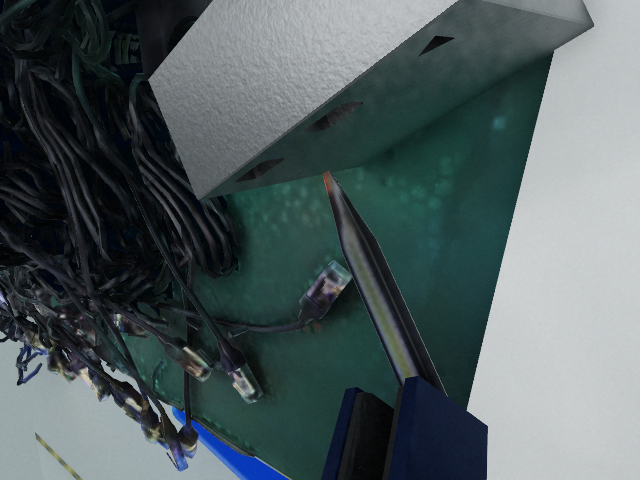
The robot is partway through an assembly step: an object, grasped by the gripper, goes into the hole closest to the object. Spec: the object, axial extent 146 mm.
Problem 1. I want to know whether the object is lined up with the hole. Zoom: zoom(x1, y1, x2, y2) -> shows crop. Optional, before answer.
zoom(200, 80, 440, 320)
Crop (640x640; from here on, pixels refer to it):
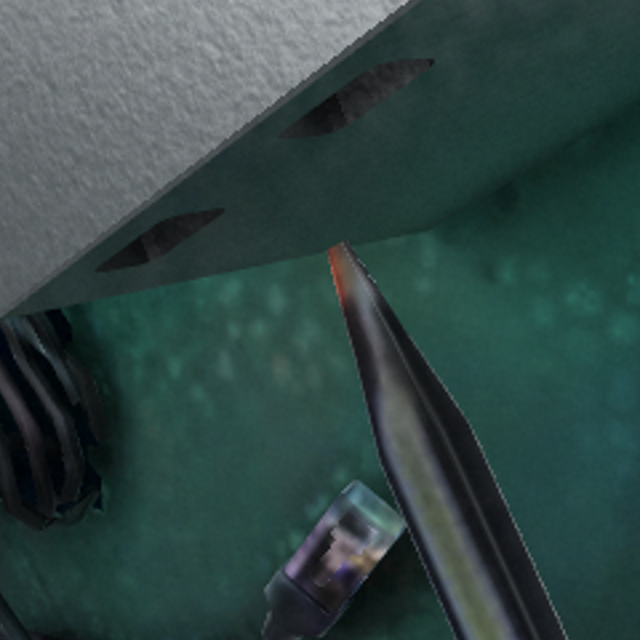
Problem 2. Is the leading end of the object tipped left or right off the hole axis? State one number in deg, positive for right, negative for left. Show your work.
Leading end at (336, 245)
30 mm back along its center line: (465, 536)
If it were straight, that would be at (461, 538)
The difference has a component of 4.1 px right
At about 10.7 px/mm, that's 4.1 / 10.7 = 0.4 mm
Its tail end leans asin(0.4 / 30) = 1° that way, so its leading end points left
Answer: -1
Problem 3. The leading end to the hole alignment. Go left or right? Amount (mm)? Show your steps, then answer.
Leading end at (336, 245), hole at (355, 99)
Gap along the axis ≈ 12.6 mm
Pushed straight in, it lands at (285, 125)
Its miss has a component of 74.6 px left
Scale that way ≈ 10.48 px/mm
Offset = 74.6 / 10.48 = 7.1 mm
Answer: 7.1 mm right
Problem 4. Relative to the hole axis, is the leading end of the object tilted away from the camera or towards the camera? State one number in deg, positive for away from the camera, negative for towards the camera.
-1
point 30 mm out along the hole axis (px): (478, 385)
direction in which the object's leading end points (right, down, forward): [-0.40, -0.91, 0.04]
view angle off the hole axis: 75 degrees
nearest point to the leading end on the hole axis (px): (406, 218)
